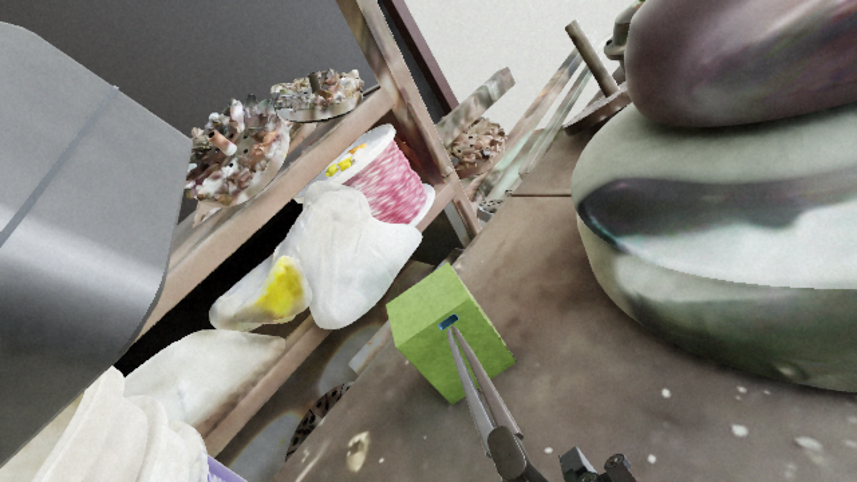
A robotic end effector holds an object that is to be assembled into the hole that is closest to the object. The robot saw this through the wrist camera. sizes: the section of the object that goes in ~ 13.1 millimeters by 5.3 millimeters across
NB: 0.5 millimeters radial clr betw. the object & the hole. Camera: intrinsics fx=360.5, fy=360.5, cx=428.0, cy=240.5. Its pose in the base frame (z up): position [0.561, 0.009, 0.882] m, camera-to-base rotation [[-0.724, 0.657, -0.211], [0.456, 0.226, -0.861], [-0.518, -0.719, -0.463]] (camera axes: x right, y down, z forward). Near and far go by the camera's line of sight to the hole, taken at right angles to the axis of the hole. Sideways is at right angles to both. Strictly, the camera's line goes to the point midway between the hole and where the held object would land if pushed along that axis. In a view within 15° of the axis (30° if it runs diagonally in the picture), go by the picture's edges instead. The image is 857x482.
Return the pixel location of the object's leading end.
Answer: [450, 328]
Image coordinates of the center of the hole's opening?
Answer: [448, 322]
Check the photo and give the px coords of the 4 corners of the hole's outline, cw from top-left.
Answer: [437, 325], [454, 313], [458, 319], [442, 330]
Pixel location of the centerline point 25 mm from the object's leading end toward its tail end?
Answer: [463, 356]
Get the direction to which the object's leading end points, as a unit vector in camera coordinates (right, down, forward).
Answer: [-0.26, -0.46, 0.85]
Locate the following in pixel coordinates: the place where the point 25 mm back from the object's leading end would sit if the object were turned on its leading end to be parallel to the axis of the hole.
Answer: [462, 354]
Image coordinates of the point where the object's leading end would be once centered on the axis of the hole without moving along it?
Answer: [452, 330]
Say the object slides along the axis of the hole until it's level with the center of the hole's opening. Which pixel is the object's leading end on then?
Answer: [446, 320]
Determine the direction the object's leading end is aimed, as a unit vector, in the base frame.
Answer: [-0.29, -0.95, 0.08]
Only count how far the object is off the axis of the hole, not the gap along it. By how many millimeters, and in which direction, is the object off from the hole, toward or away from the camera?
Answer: 2.1 mm toward the camera
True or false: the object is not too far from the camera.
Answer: True
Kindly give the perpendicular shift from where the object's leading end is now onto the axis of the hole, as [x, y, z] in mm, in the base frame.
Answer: [0.1, 0.0, -2.1]
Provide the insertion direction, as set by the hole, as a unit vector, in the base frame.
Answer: [-0.28, -0.96, 0.00]
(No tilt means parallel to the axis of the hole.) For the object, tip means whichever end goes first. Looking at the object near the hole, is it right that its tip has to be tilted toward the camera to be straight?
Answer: No
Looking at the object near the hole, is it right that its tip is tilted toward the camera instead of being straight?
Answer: Yes
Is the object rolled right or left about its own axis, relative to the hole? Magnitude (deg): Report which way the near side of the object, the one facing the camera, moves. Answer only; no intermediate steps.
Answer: left, 2 degrees
